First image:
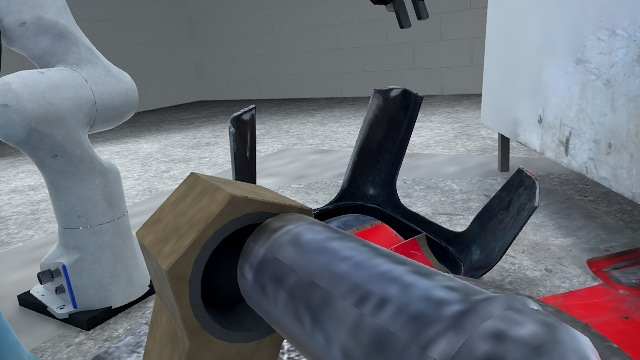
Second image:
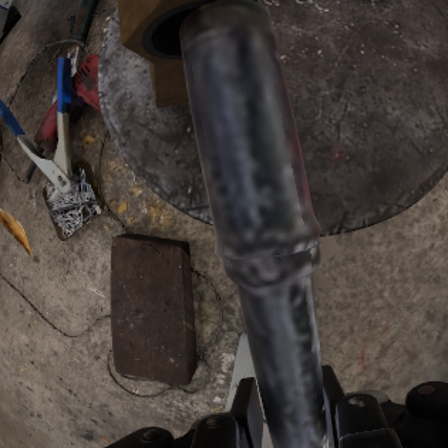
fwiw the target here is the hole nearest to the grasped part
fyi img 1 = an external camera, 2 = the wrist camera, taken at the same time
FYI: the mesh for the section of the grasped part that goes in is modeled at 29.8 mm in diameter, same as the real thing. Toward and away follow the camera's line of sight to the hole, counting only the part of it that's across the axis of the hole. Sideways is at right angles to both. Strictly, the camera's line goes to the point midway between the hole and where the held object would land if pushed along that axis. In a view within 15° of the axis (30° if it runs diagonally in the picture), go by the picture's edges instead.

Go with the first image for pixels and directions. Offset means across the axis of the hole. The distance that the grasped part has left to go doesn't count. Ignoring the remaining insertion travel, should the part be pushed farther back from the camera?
No.
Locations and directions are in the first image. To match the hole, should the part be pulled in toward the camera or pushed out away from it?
Pulled in
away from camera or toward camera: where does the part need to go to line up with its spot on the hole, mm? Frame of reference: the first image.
toward camera, 4.9 mm
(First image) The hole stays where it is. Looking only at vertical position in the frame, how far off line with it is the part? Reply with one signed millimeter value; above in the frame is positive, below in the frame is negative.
+8.0 mm
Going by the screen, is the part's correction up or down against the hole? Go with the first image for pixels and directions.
The correction is down on the screen.
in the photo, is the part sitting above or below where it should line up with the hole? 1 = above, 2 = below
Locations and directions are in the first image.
1
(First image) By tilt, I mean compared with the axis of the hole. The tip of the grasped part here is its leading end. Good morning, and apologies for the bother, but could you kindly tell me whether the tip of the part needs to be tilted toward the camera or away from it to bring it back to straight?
Toward
